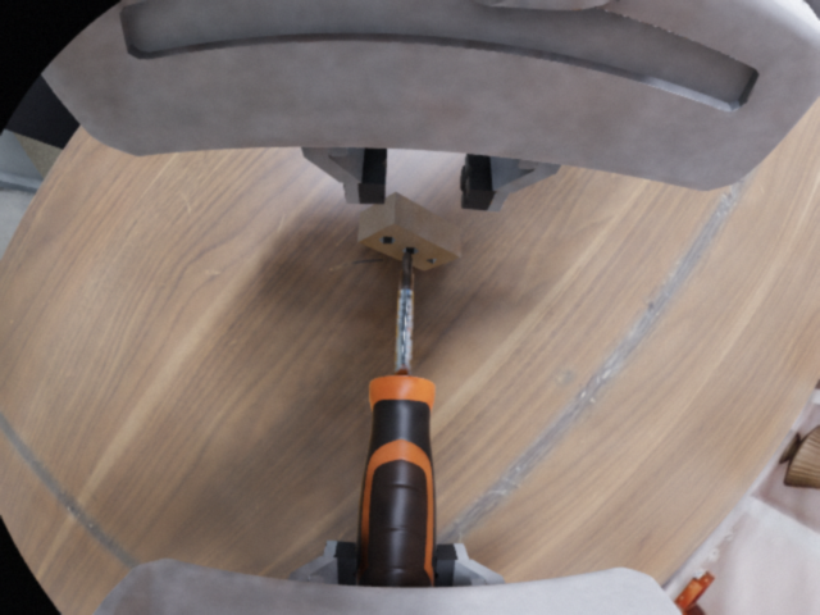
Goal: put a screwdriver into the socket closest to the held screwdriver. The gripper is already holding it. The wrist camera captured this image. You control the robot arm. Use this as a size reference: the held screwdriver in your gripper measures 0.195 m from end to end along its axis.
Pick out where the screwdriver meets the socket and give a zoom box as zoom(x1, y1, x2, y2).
zoom(340, 200, 470, 330)
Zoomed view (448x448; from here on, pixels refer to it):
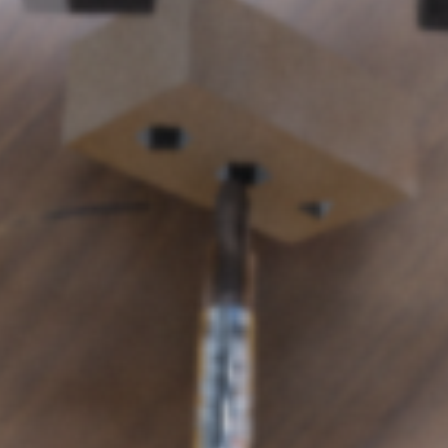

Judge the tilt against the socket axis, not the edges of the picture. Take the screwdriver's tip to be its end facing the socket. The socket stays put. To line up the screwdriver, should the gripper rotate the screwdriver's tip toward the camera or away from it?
Rotate the tip 4° toward the camera.

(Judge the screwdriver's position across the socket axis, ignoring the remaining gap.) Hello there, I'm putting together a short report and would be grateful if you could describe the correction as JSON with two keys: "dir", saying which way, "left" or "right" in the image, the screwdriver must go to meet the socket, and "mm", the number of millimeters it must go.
{"dir": "right", "mm": 2}
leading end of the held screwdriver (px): (233, 180)
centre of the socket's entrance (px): (243, 175)
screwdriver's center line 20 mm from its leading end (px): (229, 290)
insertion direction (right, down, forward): [0.03, -0.94, 0.33]
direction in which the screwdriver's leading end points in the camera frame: [0.03, -0.92, 0.39]
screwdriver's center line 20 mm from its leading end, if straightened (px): (229, 294)
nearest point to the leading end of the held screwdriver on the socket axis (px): (242, 184)
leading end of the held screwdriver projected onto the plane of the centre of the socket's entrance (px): (233, 170)
